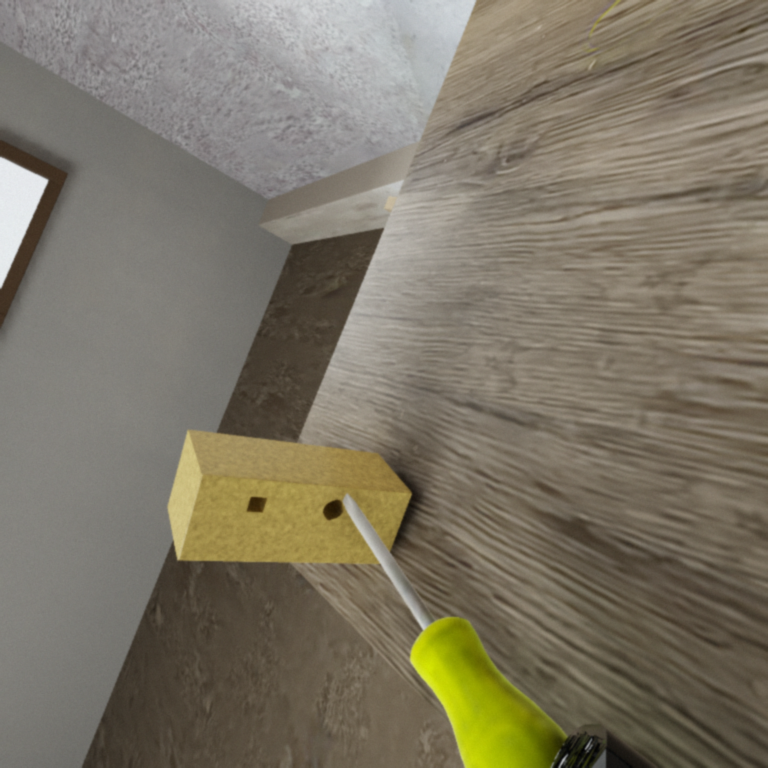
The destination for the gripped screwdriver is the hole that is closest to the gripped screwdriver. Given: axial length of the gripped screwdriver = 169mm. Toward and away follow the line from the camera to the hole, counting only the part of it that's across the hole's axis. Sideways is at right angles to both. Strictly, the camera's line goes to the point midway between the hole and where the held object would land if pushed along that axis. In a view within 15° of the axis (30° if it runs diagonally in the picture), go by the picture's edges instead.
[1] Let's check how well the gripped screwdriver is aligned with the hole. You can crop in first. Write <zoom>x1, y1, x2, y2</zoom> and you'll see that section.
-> <zoom>280, 440, 390, 550</zoom>
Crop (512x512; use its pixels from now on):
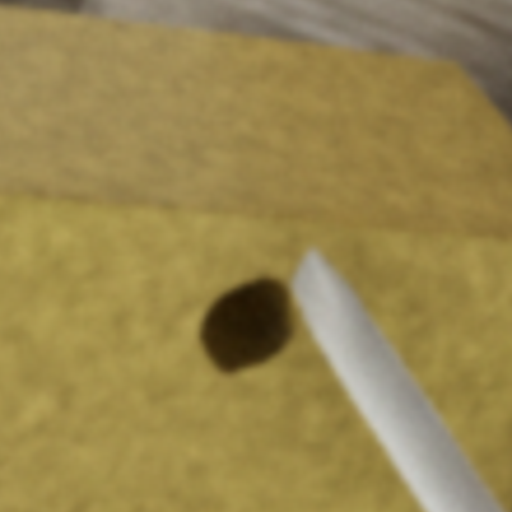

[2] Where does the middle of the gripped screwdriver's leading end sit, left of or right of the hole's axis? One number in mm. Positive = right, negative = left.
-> 6.8

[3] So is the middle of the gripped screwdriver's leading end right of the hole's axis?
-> yes

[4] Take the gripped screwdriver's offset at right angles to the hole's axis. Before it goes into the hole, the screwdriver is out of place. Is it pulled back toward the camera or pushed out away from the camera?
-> Pulled back

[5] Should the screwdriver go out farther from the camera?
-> Yes

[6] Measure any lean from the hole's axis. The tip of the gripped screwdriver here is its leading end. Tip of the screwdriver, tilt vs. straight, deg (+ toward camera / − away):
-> 6°
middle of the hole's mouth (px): (249, 325)
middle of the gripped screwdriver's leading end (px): (303, 267)
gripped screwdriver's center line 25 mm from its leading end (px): (422, 448)
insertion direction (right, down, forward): [-0.41, -0.36, 0.84]
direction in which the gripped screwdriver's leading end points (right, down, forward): [-0.45, -0.45, 0.77]
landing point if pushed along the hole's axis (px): (288, 245)
